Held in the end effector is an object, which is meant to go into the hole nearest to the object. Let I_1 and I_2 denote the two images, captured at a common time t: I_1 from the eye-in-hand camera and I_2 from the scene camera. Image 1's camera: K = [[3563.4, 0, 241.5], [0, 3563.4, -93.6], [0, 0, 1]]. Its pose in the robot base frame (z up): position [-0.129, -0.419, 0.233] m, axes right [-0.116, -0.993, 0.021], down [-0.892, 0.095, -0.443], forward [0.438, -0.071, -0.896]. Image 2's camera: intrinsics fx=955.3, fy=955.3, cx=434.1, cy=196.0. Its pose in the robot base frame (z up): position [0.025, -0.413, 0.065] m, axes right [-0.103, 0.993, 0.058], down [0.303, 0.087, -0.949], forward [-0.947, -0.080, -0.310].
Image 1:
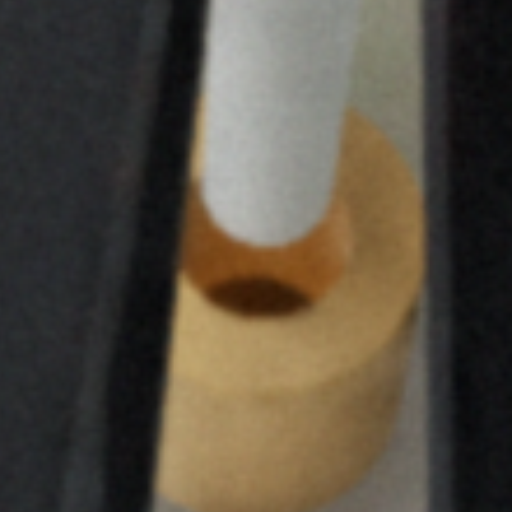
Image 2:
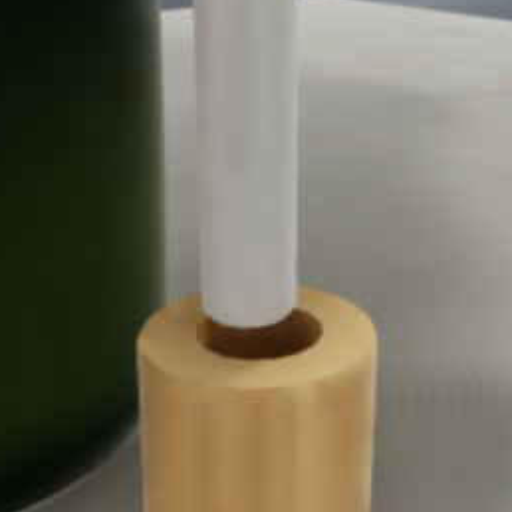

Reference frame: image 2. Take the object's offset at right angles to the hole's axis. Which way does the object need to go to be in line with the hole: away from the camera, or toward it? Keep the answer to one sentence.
It needs to go away from the camera.
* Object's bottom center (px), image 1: [266, 190]
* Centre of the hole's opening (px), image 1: [262, 234]
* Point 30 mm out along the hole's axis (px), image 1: [276, 34]
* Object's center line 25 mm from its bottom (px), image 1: [283, 22]
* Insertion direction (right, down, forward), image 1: [-0.02, 0.44, 0.90]
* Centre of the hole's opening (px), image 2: [259, 330]
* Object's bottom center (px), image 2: [249, 310]
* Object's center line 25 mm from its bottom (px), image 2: [245, 17]
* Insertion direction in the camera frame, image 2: [-0.06, 0.95, 0.31]
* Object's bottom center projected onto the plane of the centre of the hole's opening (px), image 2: [249, 338]
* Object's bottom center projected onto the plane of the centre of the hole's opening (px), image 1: [265, 206]
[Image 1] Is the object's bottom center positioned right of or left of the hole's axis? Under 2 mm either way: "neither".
neither
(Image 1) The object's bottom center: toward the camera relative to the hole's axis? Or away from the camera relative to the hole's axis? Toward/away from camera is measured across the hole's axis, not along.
Away
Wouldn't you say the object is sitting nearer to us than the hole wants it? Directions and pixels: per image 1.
No
